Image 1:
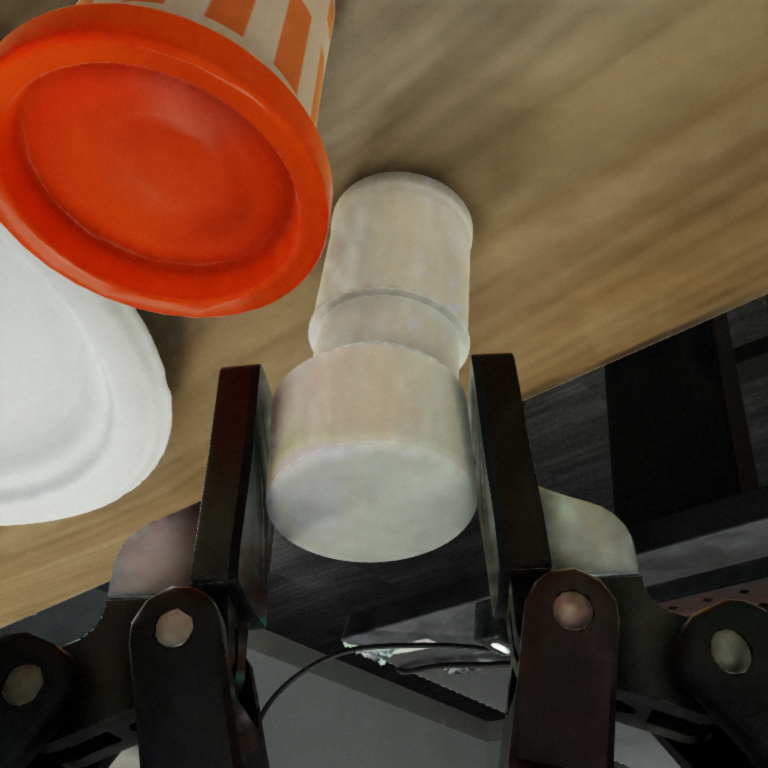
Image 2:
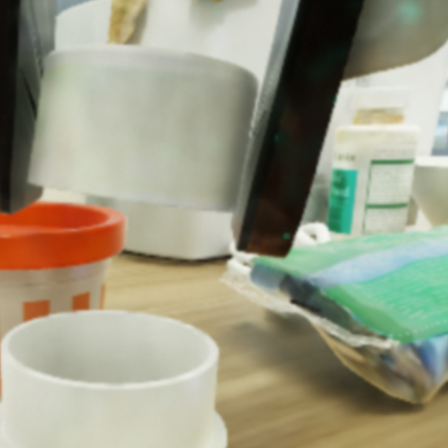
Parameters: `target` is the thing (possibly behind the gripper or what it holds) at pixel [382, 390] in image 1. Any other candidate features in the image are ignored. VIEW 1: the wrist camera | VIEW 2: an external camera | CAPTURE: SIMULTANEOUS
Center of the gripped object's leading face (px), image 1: x=369, y=412
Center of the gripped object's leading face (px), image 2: x=129, y=197
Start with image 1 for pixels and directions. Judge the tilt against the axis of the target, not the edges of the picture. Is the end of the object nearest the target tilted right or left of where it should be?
left
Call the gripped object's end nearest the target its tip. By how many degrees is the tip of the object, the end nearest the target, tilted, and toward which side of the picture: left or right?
7° to the left
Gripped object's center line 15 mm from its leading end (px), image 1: x=371, y=486
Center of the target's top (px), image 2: x=106, y=340
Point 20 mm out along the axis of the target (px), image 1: x=371, y=478
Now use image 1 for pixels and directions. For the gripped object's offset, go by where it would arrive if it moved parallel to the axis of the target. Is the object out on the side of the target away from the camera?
No
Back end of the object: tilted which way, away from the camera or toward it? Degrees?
Toward the camera, 6°
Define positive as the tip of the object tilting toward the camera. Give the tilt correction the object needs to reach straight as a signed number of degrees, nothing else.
6
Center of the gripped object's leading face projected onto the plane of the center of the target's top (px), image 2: x=126, y=305
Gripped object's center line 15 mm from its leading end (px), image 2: x=145, y=99
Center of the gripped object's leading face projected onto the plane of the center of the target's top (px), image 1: x=381, y=331
